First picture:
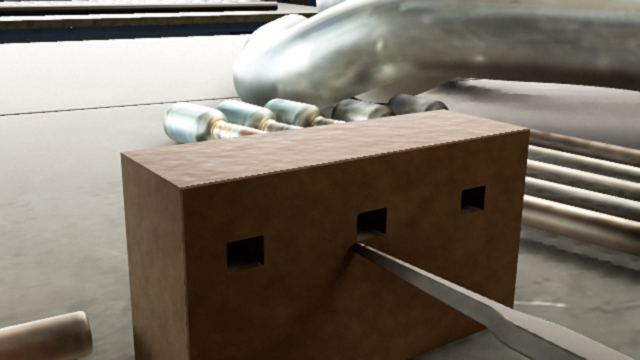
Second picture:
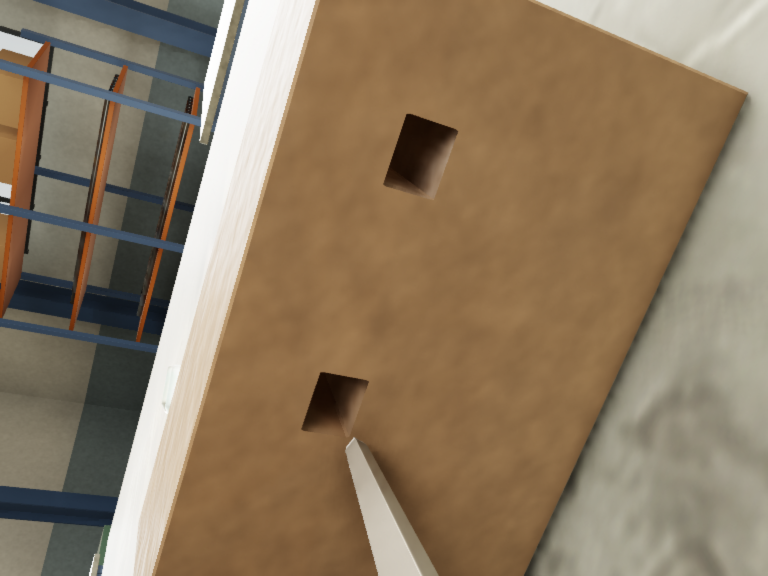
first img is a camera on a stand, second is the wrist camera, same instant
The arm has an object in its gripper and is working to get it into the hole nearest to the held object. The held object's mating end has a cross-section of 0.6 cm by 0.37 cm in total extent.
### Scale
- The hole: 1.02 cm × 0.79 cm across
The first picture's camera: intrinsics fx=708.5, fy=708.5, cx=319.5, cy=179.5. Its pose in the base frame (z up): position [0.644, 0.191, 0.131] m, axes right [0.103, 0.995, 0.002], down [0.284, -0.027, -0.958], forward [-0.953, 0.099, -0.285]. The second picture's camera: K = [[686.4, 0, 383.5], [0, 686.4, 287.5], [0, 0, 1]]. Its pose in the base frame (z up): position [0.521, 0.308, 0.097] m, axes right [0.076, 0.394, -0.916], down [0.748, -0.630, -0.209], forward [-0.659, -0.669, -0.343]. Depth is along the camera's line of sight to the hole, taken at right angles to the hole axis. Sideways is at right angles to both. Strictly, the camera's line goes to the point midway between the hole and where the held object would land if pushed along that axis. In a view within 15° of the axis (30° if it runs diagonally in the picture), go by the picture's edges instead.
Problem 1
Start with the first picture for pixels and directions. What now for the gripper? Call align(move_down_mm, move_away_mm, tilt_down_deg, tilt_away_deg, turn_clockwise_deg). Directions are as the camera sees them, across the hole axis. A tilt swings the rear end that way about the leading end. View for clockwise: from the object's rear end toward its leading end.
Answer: align(-7.3, 2.4, 0, 0, -21)
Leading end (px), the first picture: (355,246)
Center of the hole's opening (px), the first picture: (372,224)
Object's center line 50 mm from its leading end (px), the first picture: (500,317)
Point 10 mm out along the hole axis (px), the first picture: (395,235)
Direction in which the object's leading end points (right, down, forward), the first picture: [-0.58, -0.23, 0.78]
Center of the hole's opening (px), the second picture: (335,405)
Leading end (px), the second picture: (355,444)
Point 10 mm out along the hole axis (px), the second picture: (348,442)
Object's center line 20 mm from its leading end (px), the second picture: (389,529)
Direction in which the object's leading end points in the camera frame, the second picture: [-0.26, -0.34, 0.90]
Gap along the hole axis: 0.6 mm
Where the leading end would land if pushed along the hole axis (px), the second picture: (354,442)
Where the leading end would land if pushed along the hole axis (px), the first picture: (354,245)
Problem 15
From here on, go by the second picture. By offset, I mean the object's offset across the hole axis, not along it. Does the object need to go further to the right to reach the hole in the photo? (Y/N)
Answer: N
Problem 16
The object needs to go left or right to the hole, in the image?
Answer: Left
